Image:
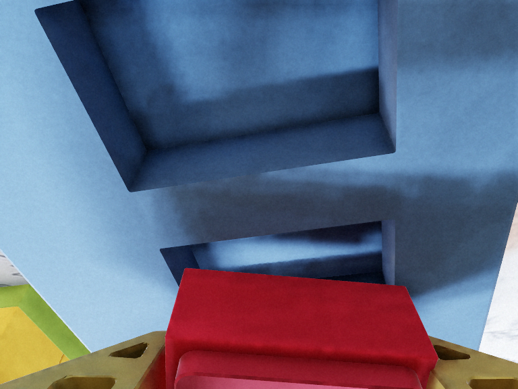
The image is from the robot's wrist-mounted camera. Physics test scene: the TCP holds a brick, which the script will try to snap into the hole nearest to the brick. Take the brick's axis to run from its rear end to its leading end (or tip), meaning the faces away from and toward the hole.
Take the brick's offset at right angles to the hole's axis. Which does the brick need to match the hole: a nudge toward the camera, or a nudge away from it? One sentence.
It needs a nudge toward the camera.
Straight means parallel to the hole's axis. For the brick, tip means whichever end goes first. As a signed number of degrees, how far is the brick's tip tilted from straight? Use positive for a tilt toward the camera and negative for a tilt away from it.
-13°
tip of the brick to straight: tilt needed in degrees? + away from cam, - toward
-13°
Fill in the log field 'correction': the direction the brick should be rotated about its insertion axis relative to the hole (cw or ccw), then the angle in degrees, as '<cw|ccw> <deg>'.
ccw 17
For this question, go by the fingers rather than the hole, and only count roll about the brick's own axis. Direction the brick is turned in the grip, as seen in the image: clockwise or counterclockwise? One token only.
clockwise
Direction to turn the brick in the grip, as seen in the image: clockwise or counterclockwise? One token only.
counterclockwise
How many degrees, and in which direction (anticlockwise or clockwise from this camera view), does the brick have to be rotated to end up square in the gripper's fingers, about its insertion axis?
6°, anticlockwise
